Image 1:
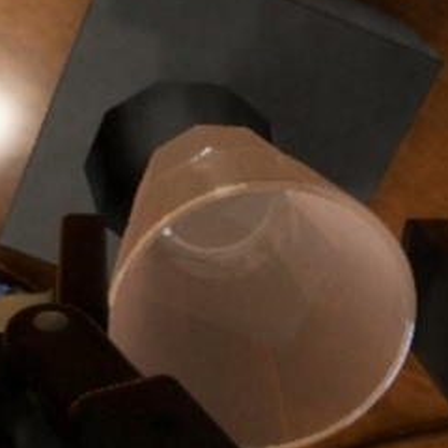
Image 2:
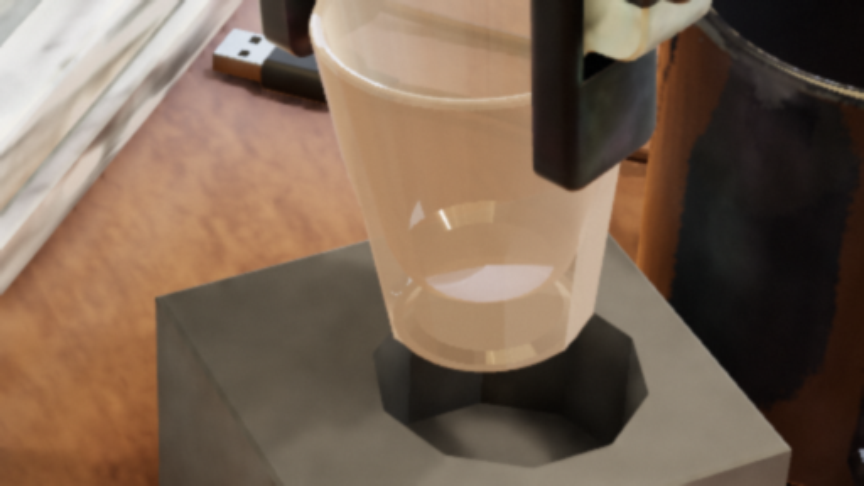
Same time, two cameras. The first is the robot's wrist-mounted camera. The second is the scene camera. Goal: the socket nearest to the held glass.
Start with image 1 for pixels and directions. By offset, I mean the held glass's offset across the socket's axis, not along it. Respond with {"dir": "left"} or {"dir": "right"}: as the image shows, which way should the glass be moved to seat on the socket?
{"dir": "left"}
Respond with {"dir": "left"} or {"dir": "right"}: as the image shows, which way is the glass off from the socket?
{"dir": "right"}
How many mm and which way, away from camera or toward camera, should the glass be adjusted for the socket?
2 mm toward the camera.
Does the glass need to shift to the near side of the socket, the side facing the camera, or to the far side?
near
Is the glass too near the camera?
No
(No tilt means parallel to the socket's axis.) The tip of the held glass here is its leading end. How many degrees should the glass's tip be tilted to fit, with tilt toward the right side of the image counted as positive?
6°
